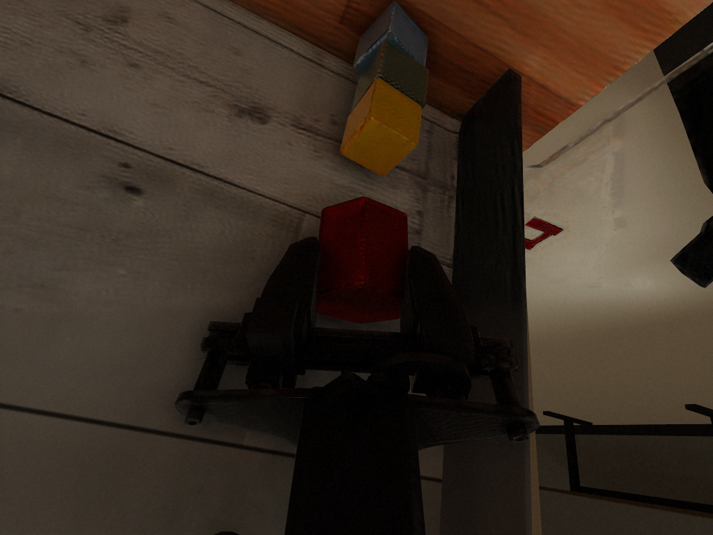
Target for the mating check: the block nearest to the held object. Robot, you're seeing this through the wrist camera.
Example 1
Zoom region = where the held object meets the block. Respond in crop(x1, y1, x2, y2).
crop(280, 110, 550, 380)
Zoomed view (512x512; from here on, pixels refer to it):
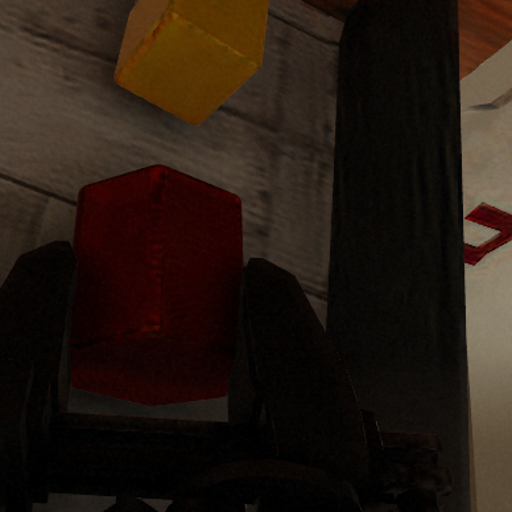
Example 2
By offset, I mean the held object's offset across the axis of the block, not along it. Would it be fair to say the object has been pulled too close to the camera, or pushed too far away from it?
pushed
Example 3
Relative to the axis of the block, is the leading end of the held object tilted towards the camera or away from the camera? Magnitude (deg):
1° away
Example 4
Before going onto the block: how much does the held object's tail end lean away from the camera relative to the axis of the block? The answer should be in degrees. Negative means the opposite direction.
-1
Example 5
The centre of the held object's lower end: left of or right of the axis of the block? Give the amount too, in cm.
0.01 cm left
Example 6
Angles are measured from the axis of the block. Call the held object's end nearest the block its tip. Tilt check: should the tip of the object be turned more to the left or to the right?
right
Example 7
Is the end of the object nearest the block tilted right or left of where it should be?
left
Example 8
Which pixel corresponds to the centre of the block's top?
(184, 76)
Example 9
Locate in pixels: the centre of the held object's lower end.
(158, 217)
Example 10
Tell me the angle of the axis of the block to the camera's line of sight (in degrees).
45
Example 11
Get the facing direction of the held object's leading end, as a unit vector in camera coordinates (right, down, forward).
[0.04, -0.88, 0.47]
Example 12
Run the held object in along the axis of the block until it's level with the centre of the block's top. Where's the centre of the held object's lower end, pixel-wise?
(181, 90)
